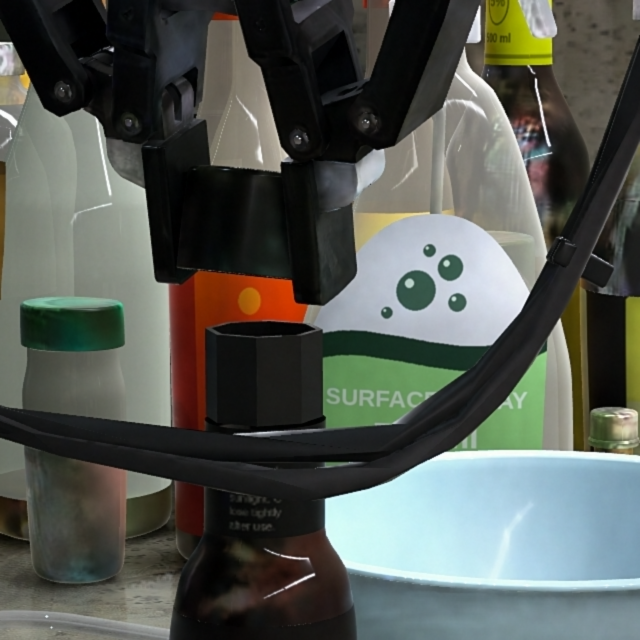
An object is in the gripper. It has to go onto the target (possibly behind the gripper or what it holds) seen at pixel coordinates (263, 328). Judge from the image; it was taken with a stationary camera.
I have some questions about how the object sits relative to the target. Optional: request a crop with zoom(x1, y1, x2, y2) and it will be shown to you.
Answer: zoom(120, 110, 420, 410)
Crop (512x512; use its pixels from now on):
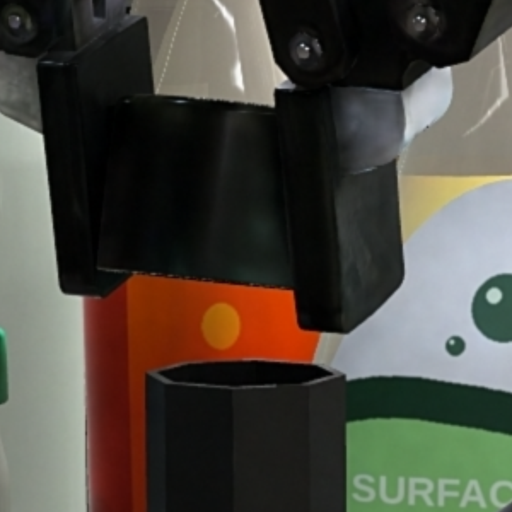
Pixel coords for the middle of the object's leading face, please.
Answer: (213, 282)
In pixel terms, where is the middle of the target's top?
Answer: (245, 373)
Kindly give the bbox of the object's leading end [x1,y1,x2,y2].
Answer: [96, 269, 329, 295]
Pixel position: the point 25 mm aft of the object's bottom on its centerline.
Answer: (232, 111)
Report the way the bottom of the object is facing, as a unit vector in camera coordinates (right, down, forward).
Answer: [-0.11, 0.99, 0.01]
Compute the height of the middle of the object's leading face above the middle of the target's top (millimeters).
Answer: 12 mm
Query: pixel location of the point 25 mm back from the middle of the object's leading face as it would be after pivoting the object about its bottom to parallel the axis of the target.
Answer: (211, 110)
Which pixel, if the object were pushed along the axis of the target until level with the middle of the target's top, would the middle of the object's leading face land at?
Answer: (213, 367)
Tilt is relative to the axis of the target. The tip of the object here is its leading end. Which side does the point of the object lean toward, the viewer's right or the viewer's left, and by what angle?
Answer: The viewer's left, 6.8°
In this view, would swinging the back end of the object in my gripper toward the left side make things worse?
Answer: No
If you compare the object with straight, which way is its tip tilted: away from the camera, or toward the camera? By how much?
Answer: Toward the camera, 7.4 degrees
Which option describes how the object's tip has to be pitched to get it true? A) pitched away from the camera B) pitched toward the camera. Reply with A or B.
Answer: A
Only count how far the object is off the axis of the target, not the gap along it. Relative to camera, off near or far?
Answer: Far
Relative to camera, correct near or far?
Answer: Near
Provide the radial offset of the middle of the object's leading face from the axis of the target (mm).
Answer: 7 mm
